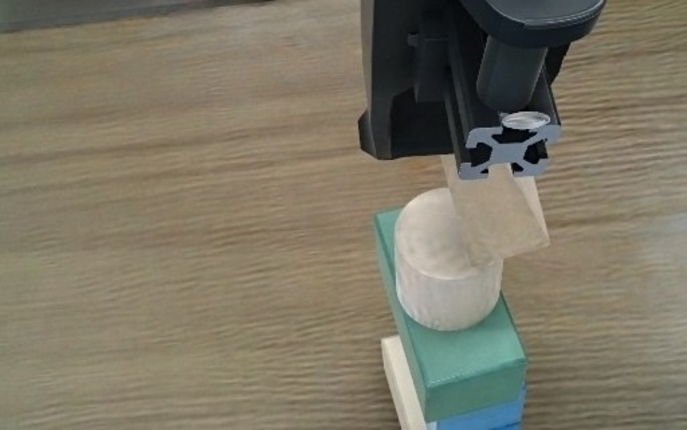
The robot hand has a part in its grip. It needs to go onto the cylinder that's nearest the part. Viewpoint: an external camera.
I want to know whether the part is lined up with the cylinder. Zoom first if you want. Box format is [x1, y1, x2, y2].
[340, 110, 660, 430]
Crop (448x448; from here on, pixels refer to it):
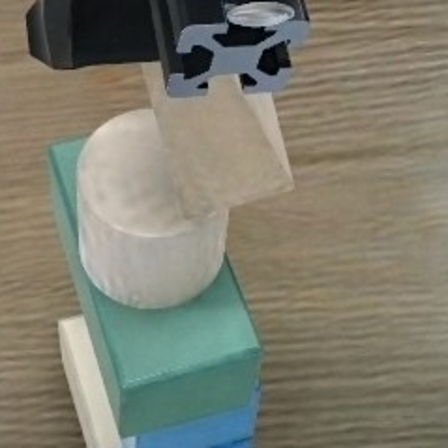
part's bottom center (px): (221, 143)
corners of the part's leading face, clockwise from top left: (159, 94), (256, 67), (288, 196), (184, 221)
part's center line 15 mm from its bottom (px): (204, 103)
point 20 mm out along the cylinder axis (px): (156, 106)
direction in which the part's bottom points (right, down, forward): [0.35, 0.45, 0.82]
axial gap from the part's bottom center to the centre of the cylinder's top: 5.9 mm
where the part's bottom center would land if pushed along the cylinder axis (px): (219, 160)
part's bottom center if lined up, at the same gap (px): (154, 151)
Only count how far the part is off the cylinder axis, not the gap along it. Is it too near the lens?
No
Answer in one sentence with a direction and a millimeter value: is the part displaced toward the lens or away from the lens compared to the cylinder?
It is displaced 2.9 mm away from the lens.
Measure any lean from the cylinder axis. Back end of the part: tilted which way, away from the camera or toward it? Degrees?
Toward the camera, 7°
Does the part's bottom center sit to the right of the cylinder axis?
yes
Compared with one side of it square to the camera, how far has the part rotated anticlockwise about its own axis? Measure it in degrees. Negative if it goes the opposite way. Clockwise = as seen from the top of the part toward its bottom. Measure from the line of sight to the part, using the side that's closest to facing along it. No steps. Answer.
-9
